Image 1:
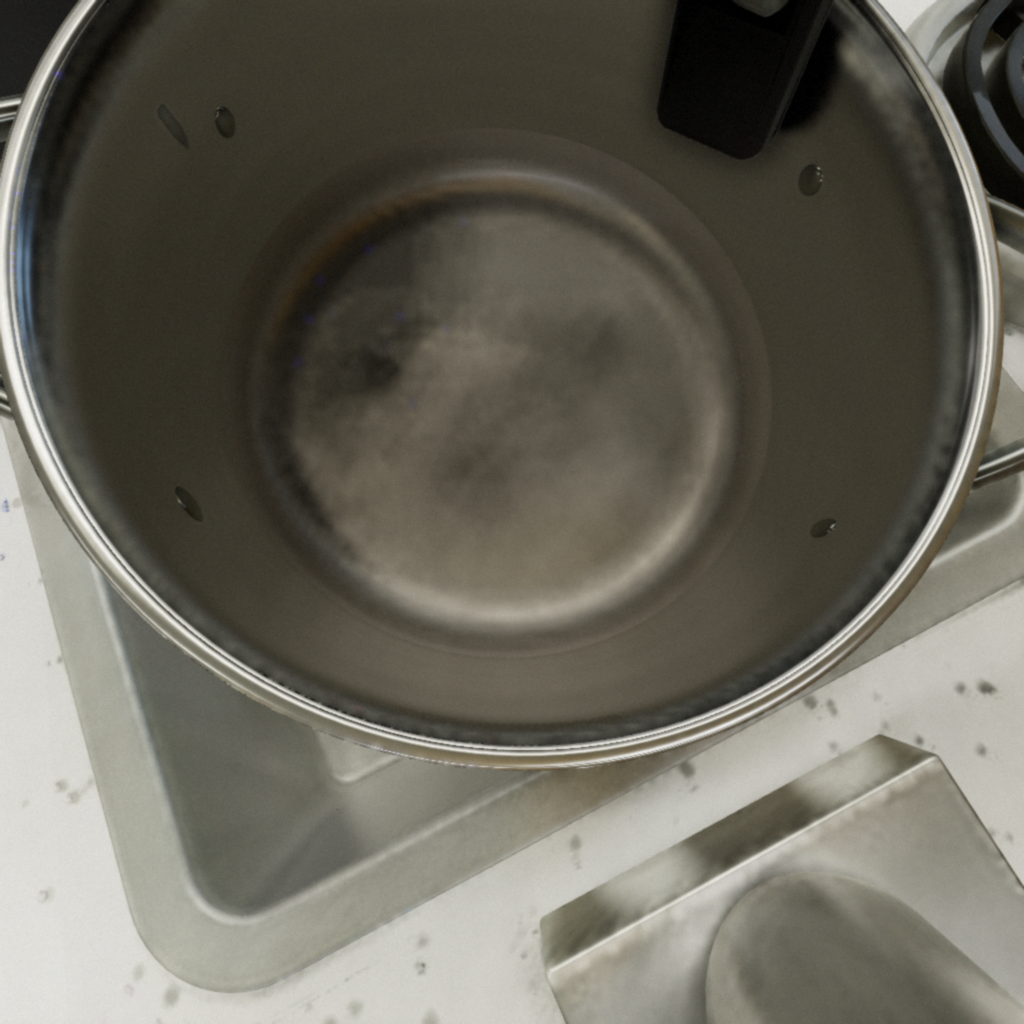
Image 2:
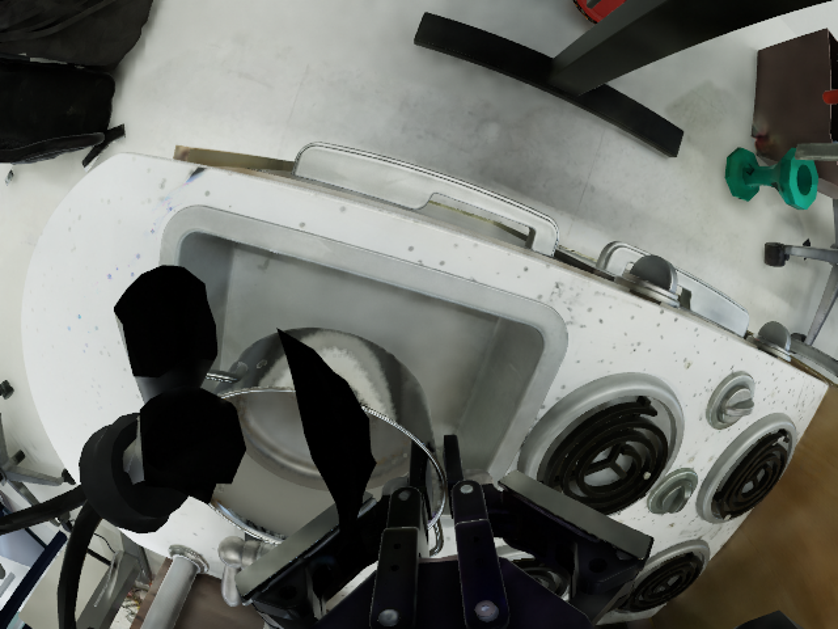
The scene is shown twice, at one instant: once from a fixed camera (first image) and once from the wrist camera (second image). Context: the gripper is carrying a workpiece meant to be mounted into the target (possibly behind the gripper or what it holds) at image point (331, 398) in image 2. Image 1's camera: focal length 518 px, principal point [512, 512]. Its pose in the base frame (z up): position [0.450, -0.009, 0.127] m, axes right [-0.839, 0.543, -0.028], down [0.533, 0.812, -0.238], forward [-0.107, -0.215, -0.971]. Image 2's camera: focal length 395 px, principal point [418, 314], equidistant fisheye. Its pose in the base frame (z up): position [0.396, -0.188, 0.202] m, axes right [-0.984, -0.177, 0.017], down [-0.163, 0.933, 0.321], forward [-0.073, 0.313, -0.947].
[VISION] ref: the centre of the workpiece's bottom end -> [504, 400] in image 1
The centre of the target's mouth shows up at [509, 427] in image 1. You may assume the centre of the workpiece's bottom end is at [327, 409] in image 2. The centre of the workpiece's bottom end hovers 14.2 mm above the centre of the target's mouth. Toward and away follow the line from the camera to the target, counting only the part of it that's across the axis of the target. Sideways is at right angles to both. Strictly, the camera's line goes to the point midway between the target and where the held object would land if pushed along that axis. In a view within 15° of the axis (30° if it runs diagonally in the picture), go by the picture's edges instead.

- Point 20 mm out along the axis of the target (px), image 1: [506, 393]
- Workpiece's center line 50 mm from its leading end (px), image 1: [528, 286]
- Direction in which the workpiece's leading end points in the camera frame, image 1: [-0.09, 0.13, 0.99]
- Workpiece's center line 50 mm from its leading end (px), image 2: [311, 476]
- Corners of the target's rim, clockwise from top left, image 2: [180, 226], [552, 331], [461, 519], [171, 439]
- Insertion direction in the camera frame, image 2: [-0.02, -0.32, 0.95]
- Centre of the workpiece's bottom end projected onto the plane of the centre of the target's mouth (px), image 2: [331, 397]
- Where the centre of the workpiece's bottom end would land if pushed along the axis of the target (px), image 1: [506, 423]
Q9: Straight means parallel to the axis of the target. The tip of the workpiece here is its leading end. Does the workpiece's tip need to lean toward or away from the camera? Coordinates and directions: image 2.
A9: It needs to lean away from the camera.
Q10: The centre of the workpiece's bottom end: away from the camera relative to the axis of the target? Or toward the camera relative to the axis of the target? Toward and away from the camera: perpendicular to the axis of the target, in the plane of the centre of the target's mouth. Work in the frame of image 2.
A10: Toward
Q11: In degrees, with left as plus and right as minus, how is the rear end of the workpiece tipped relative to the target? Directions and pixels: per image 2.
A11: -4°
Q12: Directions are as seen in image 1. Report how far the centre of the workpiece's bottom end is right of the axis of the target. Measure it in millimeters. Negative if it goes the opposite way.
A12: -0.8
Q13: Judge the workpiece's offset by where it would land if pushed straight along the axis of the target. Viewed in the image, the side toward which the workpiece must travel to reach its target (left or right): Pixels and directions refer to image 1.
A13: Right
